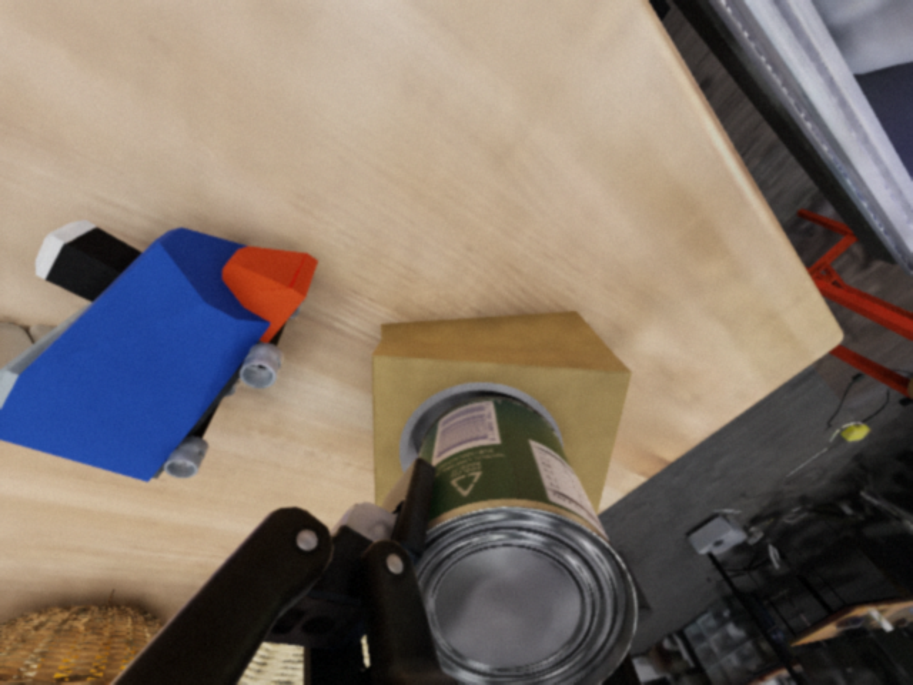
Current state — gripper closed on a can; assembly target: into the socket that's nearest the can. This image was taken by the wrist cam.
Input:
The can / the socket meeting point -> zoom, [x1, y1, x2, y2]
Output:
[310, 245, 750, 685]
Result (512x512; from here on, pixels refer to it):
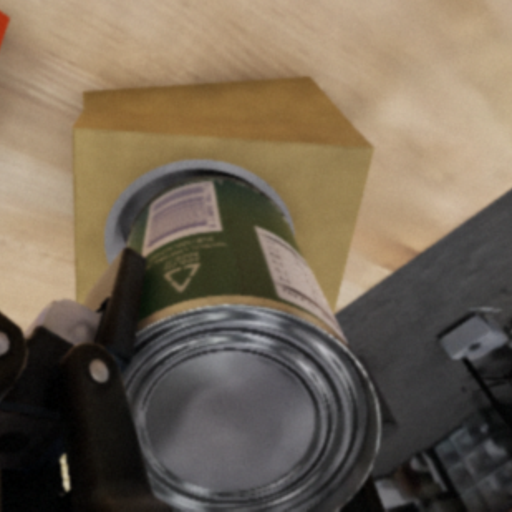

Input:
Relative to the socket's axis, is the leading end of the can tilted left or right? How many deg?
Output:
1° left

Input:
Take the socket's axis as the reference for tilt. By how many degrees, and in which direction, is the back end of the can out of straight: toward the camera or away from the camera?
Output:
8°, toward the camera

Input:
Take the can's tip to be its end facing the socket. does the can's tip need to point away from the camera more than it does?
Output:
no

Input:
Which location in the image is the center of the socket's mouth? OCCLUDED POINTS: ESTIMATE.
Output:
[198, 245]

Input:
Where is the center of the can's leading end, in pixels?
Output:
[209, 254]

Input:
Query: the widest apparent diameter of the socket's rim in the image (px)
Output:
171

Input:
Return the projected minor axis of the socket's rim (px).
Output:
143

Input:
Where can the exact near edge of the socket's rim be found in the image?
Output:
[193, 168]

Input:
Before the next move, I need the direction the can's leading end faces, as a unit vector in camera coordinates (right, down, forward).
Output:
[0.03, -0.22, 0.98]

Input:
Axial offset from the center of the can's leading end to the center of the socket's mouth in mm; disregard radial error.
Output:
5 mm

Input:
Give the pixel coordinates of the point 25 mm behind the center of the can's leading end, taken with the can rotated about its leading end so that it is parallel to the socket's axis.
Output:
[213, 302]

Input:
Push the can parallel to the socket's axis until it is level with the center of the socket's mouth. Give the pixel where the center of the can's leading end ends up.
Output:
[209, 247]

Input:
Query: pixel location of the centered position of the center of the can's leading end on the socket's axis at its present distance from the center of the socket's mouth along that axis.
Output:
[198, 252]

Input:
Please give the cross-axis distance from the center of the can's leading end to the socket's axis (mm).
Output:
4
